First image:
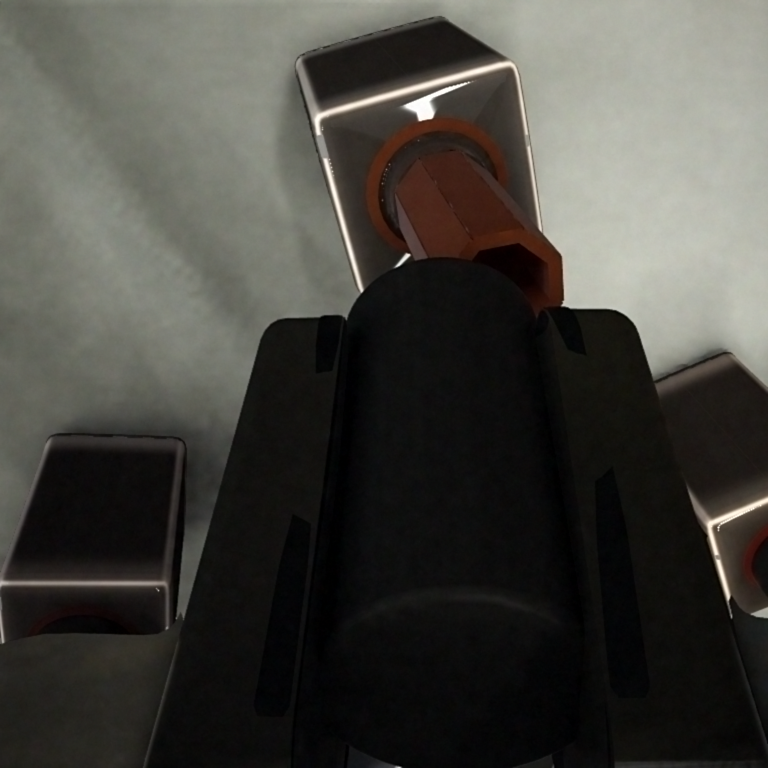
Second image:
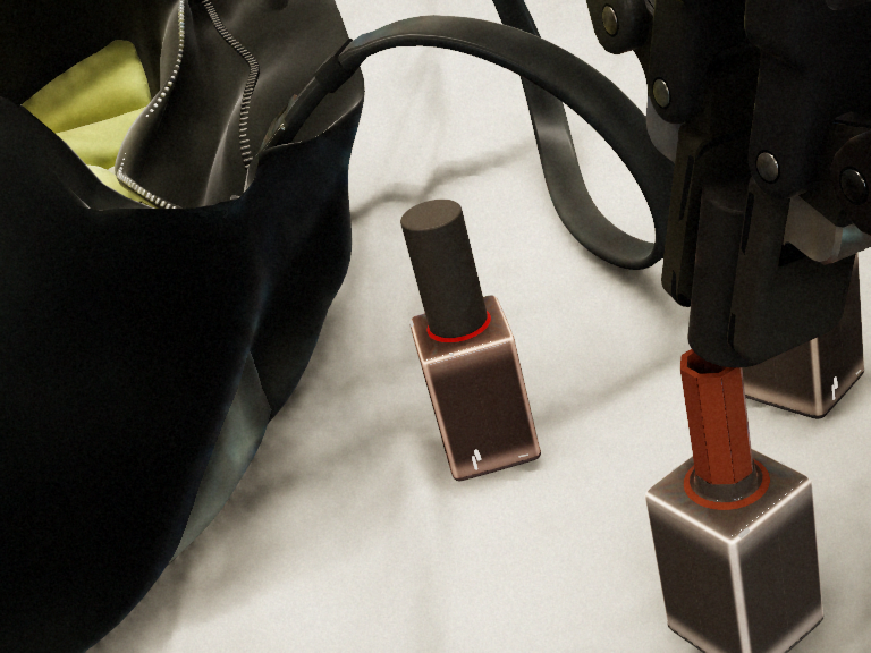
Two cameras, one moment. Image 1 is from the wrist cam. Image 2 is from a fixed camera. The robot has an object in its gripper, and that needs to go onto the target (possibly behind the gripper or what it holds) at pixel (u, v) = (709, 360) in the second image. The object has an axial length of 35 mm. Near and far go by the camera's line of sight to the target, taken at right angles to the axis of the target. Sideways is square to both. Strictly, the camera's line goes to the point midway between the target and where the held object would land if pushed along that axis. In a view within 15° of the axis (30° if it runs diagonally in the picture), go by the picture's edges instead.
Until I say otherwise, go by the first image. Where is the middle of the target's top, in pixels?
(502, 290)
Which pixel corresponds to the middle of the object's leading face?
(440, 341)
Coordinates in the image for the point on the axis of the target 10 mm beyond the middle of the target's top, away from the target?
(532, 336)
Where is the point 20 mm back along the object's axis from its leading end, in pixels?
(449, 504)
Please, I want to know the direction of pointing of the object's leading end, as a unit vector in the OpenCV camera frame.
[0.02, -0.59, 0.80]
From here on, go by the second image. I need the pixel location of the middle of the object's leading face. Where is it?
(731, 341)
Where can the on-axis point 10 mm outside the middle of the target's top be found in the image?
(704, 319)
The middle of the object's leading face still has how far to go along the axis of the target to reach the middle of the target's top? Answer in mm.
8 mm
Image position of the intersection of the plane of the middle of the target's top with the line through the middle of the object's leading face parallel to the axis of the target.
(735, 375)
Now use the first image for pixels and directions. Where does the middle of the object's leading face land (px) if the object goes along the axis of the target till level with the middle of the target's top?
(423, 302)
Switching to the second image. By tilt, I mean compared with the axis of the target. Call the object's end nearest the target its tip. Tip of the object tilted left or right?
Left
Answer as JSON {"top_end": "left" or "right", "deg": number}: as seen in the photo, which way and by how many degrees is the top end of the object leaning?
{"top_end": "right", "deg": 11}
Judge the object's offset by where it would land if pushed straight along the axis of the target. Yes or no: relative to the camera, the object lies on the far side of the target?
No
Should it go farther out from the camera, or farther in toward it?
Farther out from the camera, 6 mm.
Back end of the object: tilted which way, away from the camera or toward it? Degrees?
Toward the camera, 5°
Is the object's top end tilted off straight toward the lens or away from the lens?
Toward the lens, 5 degrees.
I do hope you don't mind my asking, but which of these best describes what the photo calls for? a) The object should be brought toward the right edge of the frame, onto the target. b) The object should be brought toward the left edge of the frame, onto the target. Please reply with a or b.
b
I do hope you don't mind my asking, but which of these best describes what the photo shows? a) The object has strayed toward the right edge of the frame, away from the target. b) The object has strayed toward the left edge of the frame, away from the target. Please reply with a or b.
a
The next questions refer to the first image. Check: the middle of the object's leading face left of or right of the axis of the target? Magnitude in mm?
7 mm left
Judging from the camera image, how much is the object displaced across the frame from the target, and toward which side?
7 mm toward the left
